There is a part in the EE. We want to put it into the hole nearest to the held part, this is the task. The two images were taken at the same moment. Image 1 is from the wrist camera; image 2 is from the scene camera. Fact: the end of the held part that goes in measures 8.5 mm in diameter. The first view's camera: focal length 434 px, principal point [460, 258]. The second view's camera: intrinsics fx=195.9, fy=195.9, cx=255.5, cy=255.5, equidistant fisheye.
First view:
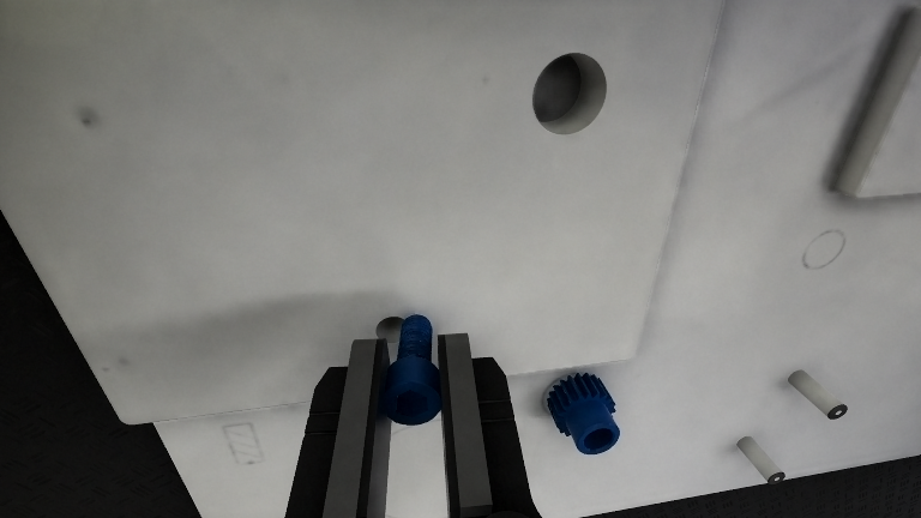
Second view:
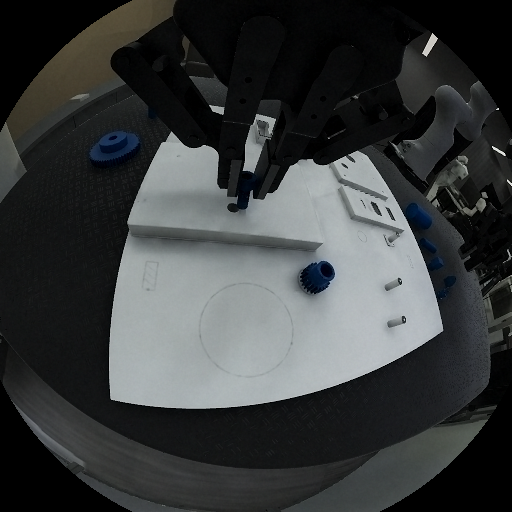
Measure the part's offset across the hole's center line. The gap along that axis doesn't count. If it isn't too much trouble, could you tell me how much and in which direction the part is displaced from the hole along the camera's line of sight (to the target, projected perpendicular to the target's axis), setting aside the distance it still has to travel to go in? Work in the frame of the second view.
3.0 mm away from the camera
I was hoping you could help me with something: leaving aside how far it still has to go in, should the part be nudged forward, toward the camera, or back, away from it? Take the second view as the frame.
forward
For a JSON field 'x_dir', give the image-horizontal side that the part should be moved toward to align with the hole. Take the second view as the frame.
left
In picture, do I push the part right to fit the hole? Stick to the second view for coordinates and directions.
No
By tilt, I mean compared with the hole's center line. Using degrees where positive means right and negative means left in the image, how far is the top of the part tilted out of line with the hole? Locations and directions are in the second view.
-7°
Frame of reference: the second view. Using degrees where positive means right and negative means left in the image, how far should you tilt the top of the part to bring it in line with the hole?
7°
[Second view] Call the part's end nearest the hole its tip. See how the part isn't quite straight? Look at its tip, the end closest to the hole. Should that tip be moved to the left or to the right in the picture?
Left
